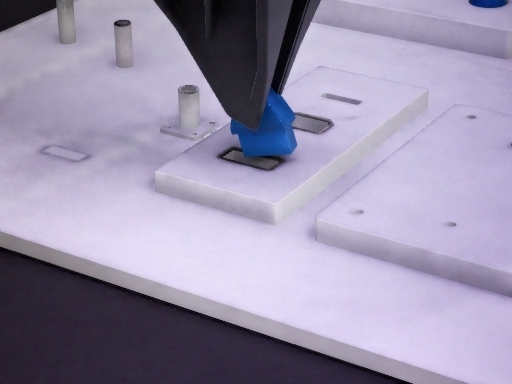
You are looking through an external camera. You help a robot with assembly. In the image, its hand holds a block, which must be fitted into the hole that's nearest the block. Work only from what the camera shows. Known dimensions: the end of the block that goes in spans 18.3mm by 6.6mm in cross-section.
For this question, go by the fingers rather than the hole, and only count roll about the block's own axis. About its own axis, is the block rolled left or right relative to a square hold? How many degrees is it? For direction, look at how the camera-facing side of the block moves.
right, 9°
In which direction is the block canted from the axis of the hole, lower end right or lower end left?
right
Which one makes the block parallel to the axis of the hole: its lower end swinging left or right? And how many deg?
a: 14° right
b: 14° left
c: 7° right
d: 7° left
b
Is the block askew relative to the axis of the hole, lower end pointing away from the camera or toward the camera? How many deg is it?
away, 1°
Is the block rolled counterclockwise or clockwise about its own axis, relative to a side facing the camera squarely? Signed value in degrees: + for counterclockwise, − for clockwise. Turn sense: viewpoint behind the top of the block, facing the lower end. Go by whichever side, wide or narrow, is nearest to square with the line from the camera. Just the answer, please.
-30
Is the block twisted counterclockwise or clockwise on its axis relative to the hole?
counterclockwise
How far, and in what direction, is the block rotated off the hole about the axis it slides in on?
9 degrees counterclockwise
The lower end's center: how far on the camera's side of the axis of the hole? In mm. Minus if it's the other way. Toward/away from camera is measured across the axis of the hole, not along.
1.3
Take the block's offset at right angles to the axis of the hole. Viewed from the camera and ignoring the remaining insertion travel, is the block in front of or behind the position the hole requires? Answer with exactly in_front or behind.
in_front
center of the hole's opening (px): [250, 158]
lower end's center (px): [270, 151]
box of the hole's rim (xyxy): [219, 148, 281, 169]
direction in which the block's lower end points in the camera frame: [0.26, 0.86, 0.44]
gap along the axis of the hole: 3.4 mm
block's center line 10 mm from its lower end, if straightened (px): [270, 124]
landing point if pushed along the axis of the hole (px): [271, 159]
